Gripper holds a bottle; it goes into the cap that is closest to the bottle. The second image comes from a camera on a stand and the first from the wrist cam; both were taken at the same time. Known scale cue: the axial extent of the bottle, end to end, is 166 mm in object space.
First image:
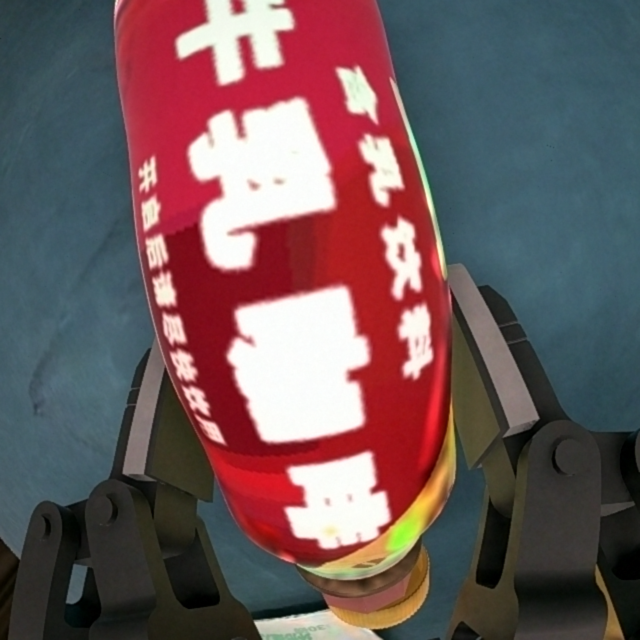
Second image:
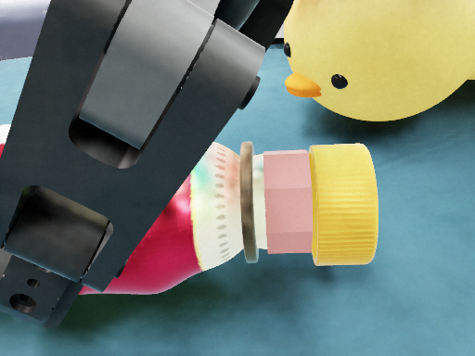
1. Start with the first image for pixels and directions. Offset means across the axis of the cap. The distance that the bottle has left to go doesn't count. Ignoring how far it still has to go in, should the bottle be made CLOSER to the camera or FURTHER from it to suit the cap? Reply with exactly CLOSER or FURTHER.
FURTHER
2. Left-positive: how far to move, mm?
-3 mm
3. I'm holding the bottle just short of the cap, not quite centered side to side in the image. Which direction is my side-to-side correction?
Rightward.
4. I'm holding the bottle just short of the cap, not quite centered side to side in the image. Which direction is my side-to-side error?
Leftward.
